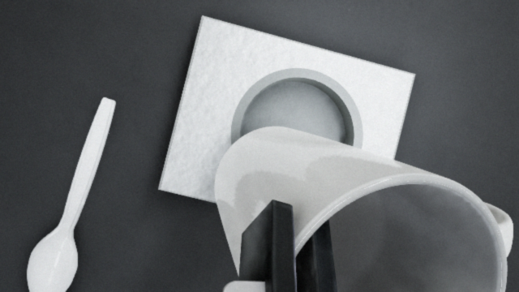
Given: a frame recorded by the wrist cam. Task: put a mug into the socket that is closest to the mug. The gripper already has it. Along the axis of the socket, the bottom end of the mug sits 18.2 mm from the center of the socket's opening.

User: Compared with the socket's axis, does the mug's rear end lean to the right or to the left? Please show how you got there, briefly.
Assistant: Leading end at (271, 183)
50 mm back along its center line: (302, 214)
If it were straight, that would be at (282, 194)
The difference has a component of 20.3 px to the right
At about 2.08 px/mm, that's 20.3 / 2.08 = 9.8 mm
Its rear end leans asin(9.8 / 50) = 11° that way, so its leading end points to the left
=> right
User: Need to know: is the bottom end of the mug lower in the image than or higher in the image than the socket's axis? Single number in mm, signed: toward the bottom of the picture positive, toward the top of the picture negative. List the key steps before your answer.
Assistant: Leading end at (271, 183), socket at (297, 135)
Gap along the axis ≈ 18.2 mm
Pushed straight in, it lands at (268, 180)
Its miss has a component of 45.0 px toward the bottom of the picture
Scale that way ≈ 1.58 px/mm
Offset = 45.0 / 1.58 = 28.5 mm
=> 28.5
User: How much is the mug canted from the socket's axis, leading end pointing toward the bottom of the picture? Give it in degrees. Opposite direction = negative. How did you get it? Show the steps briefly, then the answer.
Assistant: Leading end at (271, 183)
50 mm back along its center line: (302, 214)
If it were straight, that would be at (282, 194)
The difference has a component of 20.8 px toward the bottom of the picture
At about 2.1 px/mm, that's 20.8 / 2.1 = 9.9 mm
Its rear end leans asin(9.9 / 50) = 11° that way, so its leading end points toward the top of the picture
=> -11
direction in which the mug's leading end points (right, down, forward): [-0.27, -0.21, 0.94]
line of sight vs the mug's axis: 25°
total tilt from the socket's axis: 16°
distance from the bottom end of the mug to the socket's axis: 34.1 mm
